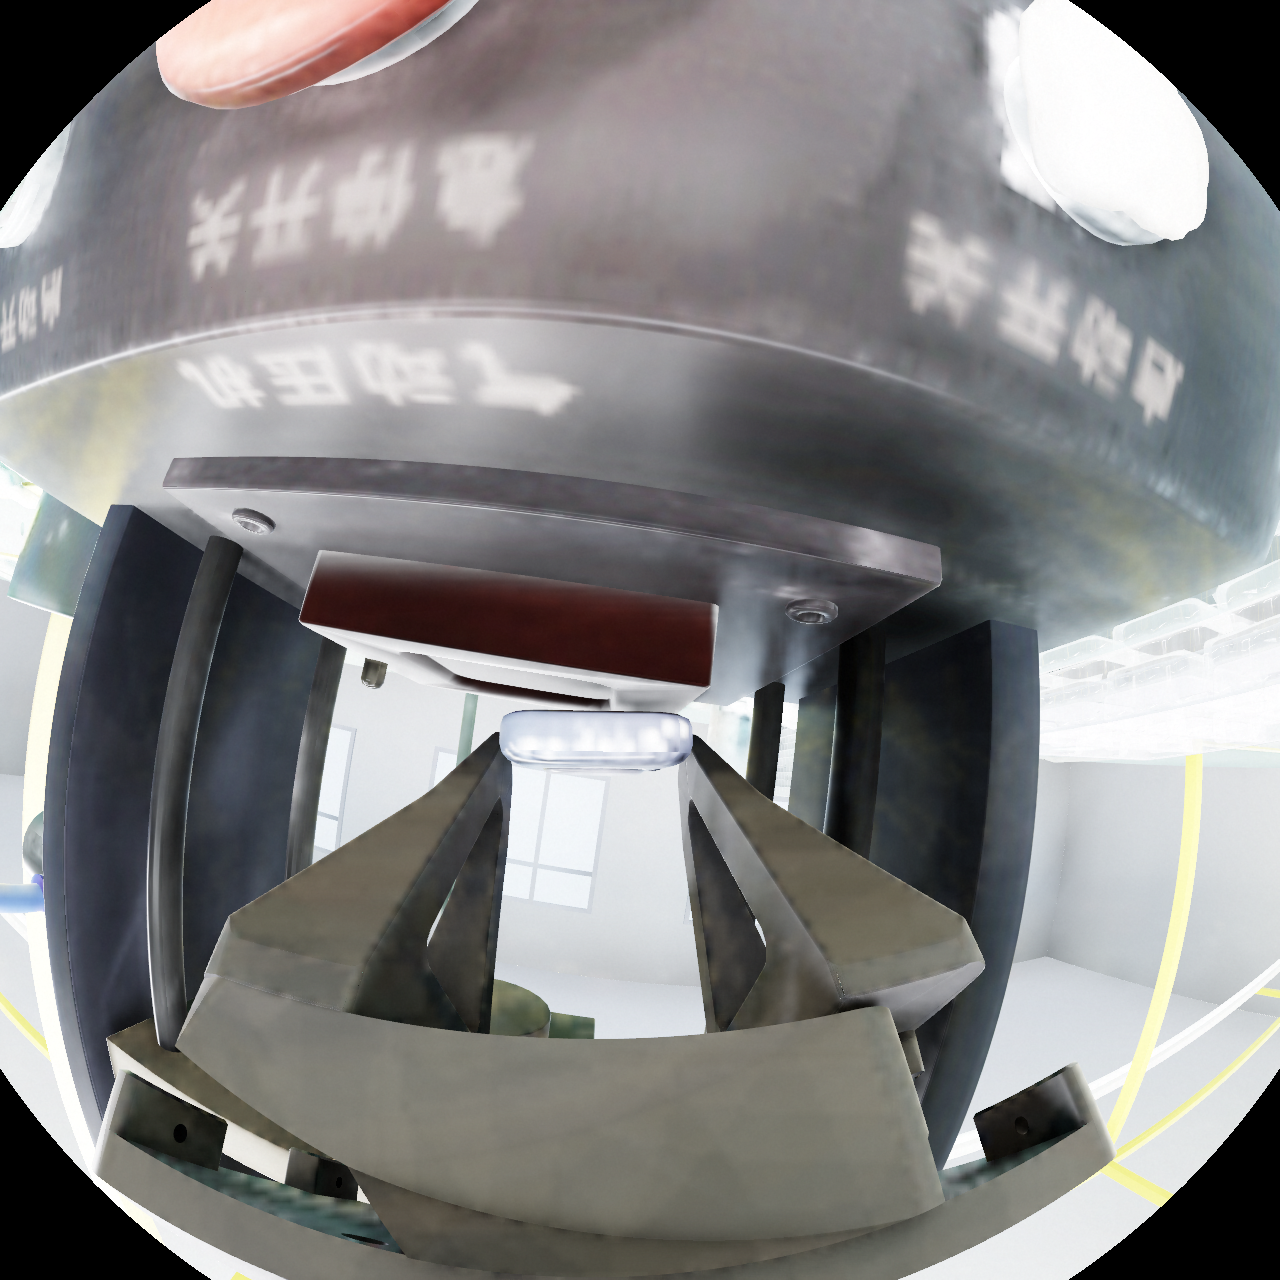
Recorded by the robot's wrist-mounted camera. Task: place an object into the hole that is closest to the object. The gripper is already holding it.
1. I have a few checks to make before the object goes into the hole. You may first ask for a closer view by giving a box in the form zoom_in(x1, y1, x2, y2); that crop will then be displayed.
zoom_in(240, 320, 960, 1040)
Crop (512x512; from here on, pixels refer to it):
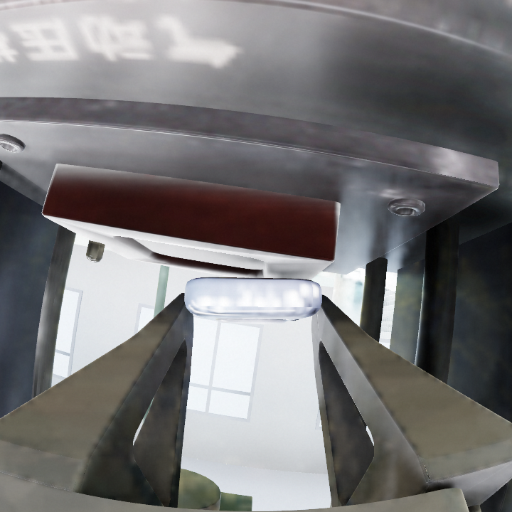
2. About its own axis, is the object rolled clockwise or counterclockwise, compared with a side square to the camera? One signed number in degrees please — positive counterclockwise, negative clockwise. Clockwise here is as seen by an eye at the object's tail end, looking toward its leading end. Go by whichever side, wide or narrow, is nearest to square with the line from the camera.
-2
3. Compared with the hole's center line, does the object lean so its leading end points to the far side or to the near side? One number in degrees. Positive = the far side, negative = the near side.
3
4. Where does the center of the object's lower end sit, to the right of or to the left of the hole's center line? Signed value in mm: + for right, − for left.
19.1
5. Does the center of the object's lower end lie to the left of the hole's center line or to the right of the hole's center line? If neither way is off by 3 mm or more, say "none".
Right
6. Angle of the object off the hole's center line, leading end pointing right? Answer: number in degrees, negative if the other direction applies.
-8
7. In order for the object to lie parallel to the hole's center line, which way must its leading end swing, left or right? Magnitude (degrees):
8 degrees right
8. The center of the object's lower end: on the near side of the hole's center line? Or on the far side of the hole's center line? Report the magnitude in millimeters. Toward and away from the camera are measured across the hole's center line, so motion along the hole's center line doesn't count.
Hard to tell from this view: probably between 15.0 mm to the near side and 4.0 mm to the near side. I'd look again from closer, or from another side.
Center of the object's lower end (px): (252, 287)
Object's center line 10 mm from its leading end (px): (251, 318)
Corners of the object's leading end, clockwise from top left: (181, 274), (326, 277), (300, 294), (199, 292)
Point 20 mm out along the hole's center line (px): (187, 319)
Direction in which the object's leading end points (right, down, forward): [0.00, -0.96, 0.28]
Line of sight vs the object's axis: 83 degrees
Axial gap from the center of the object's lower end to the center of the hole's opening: 6.3 mm
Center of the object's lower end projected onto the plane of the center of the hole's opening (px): (255, 267)
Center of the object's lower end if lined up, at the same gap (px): (194, 279)
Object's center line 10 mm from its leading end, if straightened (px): (247, 318)
